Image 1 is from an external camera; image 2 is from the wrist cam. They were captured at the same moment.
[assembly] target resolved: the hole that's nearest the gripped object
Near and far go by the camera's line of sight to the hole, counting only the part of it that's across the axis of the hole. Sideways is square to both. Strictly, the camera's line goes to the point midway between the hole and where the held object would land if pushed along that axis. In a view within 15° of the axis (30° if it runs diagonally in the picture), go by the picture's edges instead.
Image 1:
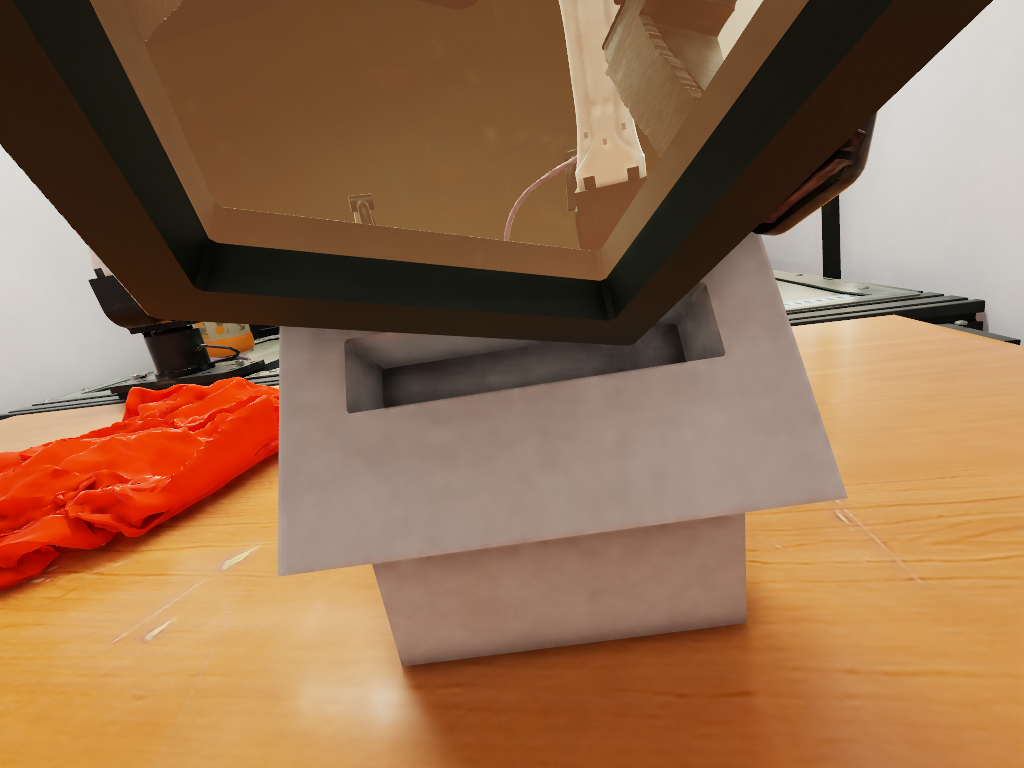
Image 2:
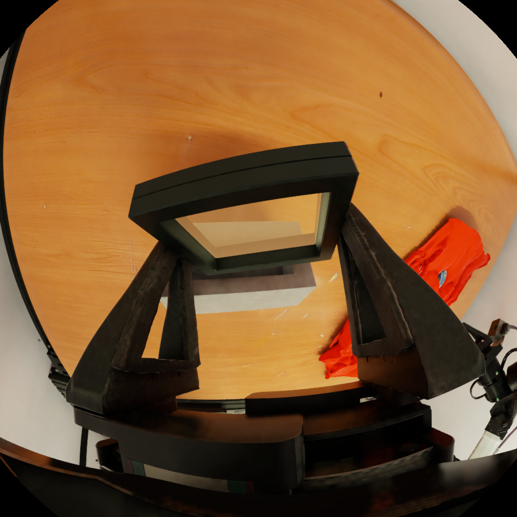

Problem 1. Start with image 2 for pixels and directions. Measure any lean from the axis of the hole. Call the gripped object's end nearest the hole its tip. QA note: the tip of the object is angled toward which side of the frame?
Right
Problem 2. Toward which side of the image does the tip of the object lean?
Right
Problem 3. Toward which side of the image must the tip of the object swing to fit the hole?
Left
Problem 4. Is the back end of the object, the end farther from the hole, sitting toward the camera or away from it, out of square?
Toward the camera
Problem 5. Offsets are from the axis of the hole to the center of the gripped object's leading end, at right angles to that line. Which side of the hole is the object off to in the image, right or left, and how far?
Right, 14.9 mm
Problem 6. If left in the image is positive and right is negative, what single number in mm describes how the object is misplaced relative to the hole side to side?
-14.9 mm
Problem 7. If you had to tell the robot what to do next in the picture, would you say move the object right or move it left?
I'd say move it left.
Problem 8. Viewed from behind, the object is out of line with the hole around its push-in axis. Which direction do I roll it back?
Counterclockwise
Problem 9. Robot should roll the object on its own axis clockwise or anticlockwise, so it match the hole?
anticlockwise
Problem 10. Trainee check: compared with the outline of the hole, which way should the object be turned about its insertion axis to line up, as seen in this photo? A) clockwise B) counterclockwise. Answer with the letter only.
B
